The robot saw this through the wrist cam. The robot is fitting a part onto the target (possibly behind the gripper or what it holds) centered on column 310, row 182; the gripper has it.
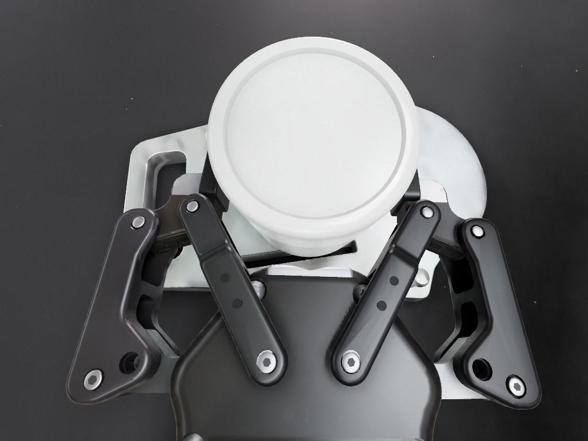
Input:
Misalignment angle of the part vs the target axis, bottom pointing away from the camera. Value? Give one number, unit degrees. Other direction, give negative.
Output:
13

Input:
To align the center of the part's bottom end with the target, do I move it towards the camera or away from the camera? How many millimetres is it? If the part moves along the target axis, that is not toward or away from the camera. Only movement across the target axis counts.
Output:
19 mm away

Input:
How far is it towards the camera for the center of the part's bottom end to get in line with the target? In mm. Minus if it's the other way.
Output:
-19

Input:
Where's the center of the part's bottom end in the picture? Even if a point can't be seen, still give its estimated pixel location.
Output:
(309, 193)

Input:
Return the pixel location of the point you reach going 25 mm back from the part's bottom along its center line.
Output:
(309, 187)

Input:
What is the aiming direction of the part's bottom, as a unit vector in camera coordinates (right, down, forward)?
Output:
[-0.04, 0.24, 0.97]

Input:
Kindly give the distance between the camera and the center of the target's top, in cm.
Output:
25.3 cm

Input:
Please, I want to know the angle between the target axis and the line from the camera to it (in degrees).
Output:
25

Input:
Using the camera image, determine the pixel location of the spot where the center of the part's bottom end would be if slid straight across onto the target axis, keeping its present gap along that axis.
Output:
(310, 169)

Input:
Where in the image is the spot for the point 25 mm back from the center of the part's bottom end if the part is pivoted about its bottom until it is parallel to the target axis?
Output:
(309, 178)

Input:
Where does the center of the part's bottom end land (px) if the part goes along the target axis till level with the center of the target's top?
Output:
(309, 204)
